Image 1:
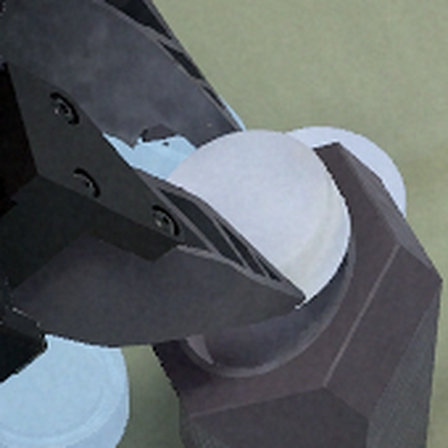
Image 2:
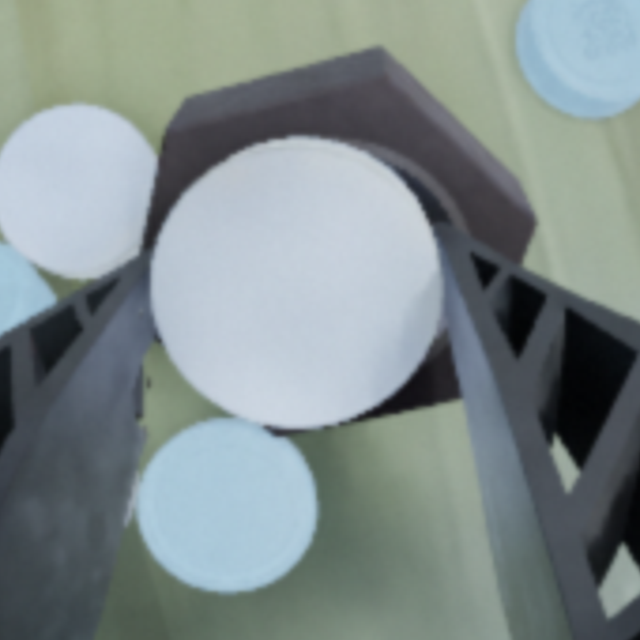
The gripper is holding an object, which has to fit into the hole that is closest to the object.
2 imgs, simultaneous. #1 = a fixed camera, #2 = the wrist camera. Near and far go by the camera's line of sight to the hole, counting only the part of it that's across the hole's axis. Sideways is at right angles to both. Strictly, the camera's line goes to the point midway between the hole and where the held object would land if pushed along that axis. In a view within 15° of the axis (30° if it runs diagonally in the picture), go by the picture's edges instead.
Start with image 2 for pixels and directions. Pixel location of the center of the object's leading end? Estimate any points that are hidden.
[302, 270]
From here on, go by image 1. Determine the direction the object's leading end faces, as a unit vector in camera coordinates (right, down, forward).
[0.30, 0.55, 0.78]
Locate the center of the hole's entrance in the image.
[262, 277]
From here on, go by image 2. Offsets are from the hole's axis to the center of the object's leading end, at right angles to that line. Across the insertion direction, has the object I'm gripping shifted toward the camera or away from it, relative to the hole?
It has shifted toward the camera.
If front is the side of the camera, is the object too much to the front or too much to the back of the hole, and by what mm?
Too much to the front, 3 mm.
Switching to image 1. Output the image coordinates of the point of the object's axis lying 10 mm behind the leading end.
[242, 212]
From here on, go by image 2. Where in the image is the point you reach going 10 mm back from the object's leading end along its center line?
[294, 290]
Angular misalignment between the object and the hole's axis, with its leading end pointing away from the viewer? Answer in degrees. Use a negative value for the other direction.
15
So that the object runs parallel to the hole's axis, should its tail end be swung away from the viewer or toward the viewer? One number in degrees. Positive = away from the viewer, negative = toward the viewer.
15
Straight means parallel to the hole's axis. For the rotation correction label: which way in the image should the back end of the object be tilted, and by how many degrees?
Right, 2°
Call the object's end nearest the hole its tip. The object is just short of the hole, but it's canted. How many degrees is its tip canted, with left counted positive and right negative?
-2°
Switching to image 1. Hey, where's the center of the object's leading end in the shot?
[260, 243]
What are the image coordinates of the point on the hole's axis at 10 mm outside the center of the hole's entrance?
[230, 252]
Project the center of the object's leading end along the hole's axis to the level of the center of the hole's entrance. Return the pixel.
[276, 256]
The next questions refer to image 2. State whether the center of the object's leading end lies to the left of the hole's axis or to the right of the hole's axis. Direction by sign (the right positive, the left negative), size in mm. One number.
-3
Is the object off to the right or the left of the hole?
It's off to the left.
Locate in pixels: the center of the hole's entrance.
[325, 277]
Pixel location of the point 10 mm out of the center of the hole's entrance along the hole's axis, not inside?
[322, 316]
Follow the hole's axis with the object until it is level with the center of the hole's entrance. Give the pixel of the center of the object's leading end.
[304, 252]
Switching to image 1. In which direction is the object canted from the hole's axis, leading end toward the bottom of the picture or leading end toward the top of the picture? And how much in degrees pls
Down, 13°
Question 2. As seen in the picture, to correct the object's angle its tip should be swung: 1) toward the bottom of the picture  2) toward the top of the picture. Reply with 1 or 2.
2
